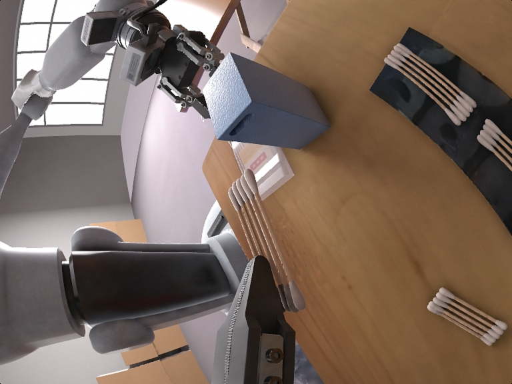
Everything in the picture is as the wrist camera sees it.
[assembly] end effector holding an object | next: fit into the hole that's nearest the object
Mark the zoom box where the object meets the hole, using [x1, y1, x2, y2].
[50, 94, 340, 384]
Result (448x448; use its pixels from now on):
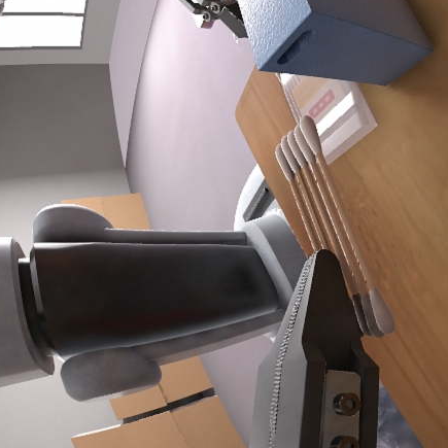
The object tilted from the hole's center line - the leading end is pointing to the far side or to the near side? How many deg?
Far side, 6°
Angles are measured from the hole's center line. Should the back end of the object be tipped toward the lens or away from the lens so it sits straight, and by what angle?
Away from the lens, 6°
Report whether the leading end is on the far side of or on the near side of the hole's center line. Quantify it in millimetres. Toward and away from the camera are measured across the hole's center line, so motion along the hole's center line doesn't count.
Near side, 3.9 mm
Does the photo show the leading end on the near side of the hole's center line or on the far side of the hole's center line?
Near side
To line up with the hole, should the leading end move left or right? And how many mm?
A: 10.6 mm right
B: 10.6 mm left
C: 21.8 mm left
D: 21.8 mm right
A
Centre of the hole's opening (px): [295, 48]
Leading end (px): [291, 129]
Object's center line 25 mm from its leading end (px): [318, 199]
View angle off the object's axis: 64°
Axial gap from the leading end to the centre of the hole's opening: 32.0 mm
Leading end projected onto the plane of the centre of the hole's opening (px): [266, 52]
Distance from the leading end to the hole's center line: 11.3 mm
